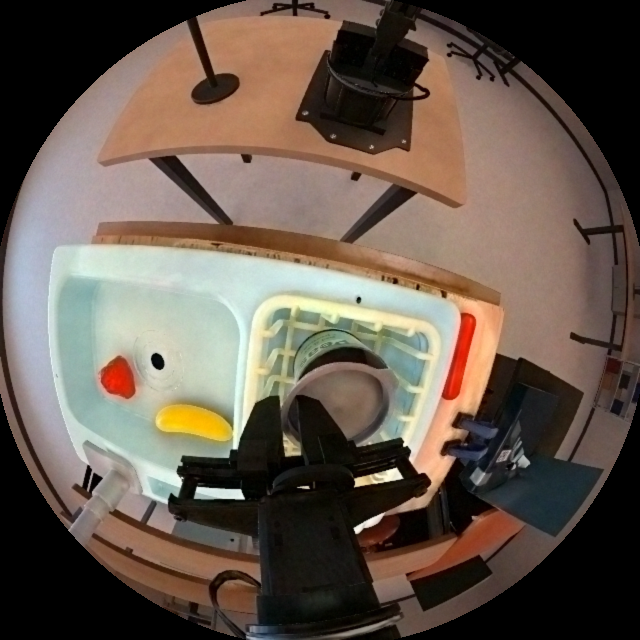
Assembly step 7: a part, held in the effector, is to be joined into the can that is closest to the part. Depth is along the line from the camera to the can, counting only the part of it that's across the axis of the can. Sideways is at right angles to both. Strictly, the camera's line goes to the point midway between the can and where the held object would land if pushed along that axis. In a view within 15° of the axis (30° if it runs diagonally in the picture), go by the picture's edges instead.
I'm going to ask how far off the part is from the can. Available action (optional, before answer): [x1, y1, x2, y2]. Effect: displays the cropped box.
[260, 300, 450, 490]
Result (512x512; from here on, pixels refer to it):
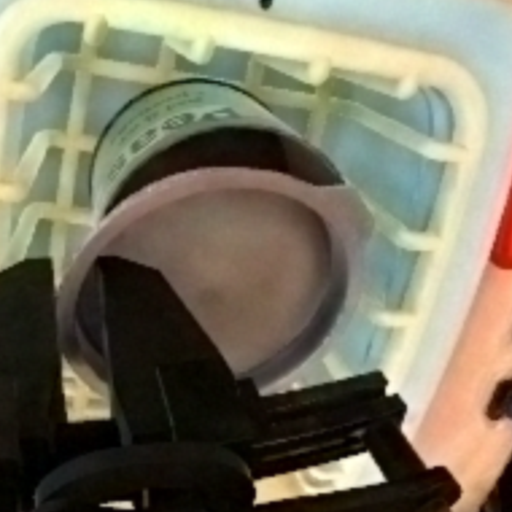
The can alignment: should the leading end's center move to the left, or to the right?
Right
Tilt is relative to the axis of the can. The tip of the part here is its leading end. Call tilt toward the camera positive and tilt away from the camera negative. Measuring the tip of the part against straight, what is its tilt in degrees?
+8°
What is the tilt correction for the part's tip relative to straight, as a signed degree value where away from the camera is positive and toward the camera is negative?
+8°
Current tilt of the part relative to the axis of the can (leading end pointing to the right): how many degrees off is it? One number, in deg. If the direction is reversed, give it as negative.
0
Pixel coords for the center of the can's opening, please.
(230, 253)
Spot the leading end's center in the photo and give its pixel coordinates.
(206, 285)
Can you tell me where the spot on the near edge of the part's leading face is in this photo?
(156, 179)
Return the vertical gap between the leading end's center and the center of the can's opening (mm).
10
